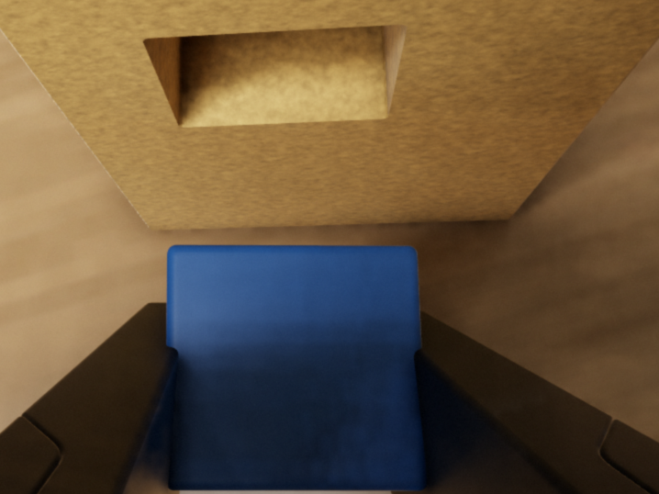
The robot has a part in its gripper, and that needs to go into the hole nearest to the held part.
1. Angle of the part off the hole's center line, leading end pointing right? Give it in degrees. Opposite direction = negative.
+0.4
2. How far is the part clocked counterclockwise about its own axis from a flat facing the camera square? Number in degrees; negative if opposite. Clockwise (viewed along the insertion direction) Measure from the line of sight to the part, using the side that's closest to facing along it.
-5.6
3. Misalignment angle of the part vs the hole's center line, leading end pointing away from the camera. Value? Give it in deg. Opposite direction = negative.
-2.1
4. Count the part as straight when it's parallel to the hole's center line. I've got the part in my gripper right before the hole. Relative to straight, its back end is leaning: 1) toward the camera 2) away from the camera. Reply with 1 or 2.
2
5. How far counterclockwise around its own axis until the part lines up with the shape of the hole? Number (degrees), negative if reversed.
+7.6
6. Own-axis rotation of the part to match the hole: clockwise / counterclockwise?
Counterclockwise
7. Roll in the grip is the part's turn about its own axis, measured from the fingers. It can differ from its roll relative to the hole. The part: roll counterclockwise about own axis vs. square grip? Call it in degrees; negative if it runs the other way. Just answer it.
+0.5
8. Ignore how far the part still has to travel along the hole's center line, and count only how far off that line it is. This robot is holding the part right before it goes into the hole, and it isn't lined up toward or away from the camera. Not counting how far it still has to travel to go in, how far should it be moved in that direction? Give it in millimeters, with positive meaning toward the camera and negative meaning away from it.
+6 mm
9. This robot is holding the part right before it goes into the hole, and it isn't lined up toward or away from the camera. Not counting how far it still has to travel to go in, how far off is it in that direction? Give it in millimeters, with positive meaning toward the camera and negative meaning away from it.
-6 mm
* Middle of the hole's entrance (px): (277, 83)
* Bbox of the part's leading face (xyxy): [166, 243, 418, 280]
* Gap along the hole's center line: 20 mm
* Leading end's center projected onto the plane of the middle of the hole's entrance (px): (277, 102)
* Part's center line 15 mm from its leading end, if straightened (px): (283, 396)
